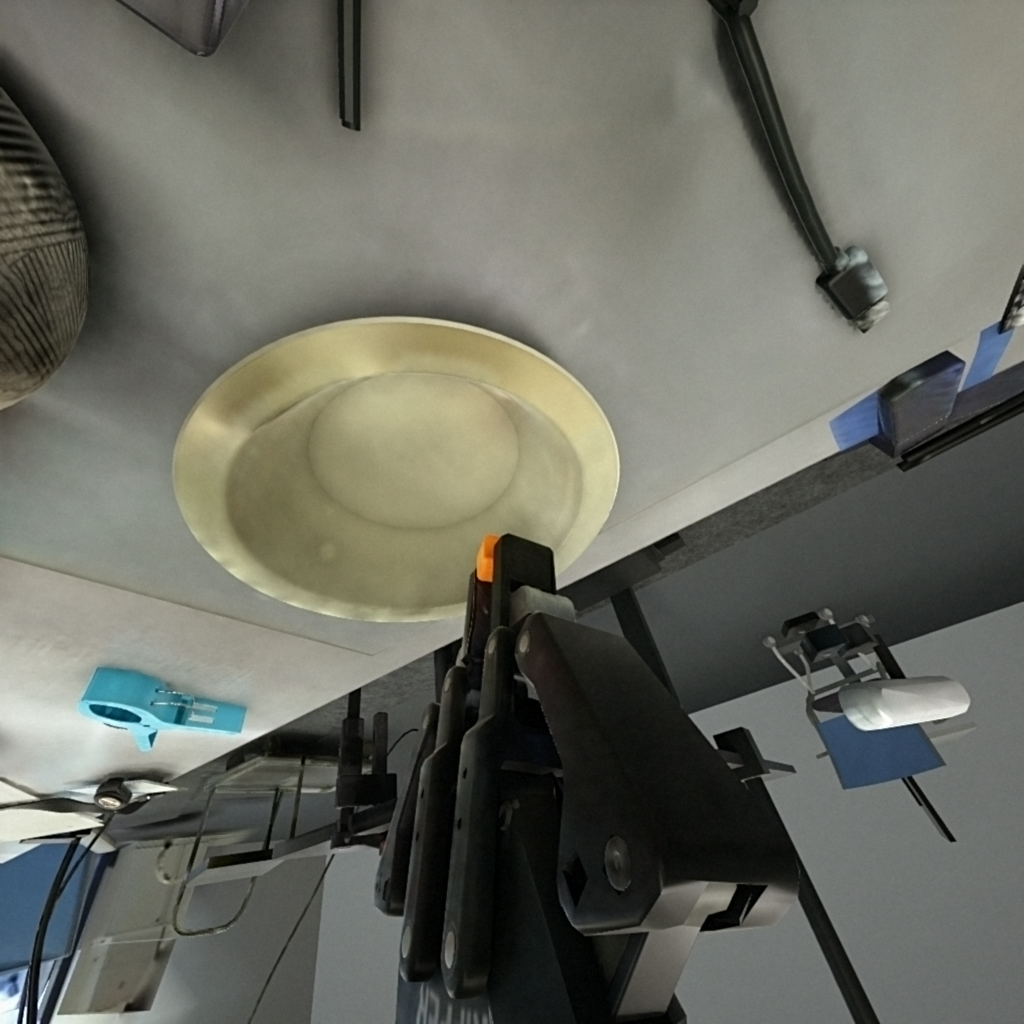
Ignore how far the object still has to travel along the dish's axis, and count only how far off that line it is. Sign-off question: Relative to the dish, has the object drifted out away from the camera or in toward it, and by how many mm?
Out away from the camera, 4.8 mm
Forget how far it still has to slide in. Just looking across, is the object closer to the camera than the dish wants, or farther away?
farther away
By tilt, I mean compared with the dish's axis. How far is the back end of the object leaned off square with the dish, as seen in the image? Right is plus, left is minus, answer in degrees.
-2°
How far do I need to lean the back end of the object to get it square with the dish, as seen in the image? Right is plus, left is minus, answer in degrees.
2°
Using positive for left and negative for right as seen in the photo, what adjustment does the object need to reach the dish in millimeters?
+30.6 mm
